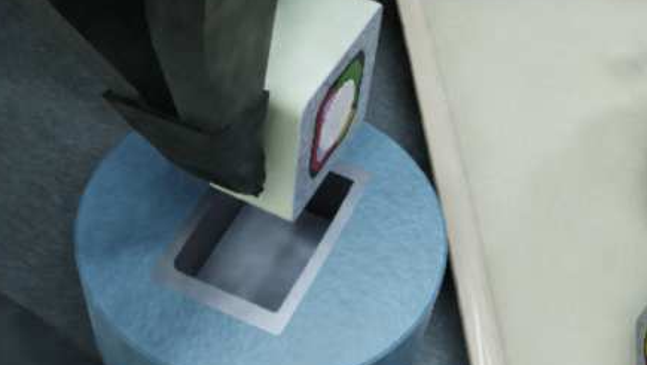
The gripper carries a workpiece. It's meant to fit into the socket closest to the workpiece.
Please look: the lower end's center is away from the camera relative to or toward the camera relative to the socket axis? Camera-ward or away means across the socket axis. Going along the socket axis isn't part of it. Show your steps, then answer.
Lower end at (288, 153), socket at (266, 221)
Gap along the axis ≈ 14.7 mm
Pushed straight in, it lands at (284, 194)
Its miss has a component of 28.0 px away from the camera
Scale that way ≈ 3.3 px/mm
Offset = 28.0 / 3.3 = 8.5 mm
Answer: Away
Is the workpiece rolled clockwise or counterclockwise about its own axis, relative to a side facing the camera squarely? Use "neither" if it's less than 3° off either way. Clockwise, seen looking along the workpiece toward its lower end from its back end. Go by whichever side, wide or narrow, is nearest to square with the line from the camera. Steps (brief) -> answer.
Across its lower end, its midline runs from (246, 135) to (330, 171)
Square to the camera, that would run from (240, 149) to (334, 157)
So it's rolled about 24° clockwise
Answer: Clockwise
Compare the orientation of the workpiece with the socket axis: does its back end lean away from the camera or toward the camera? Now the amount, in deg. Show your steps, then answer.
Lower end at (288, 153)
30 mm back along its center line: (296, 51)
If it were straight, that would be at (296, 51)
The difference has a component of 0.3 px toward the camera
At about 3.37 px/mm, that's 0.3 / 3.37 = 0.1 mm
Its back end leans asin(0.1 / 30) = 0° that way
Answer: 0°
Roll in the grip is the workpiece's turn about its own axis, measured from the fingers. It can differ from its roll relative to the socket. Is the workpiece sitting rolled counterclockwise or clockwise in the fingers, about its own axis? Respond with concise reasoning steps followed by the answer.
Across its lower end, its midline runs from (246, 135) to (330, 171)
Square in the fingers, that would run from (248, 133) to (328, 174)
So it's rolled about 5° counterclockwise
Answer: Counterclockwise
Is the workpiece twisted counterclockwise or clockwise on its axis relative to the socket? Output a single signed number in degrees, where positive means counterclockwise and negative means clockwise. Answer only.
-2
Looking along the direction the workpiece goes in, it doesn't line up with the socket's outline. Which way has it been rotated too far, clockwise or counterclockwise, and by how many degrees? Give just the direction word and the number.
clockwise 2
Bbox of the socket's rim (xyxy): [167, 141, 355, 314]
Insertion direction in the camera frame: [-0.13, 0.60, 0.79]
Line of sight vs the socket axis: 38°
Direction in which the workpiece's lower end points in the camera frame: [-0.13, 0.60, 0.79]
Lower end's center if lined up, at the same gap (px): (268, 180)
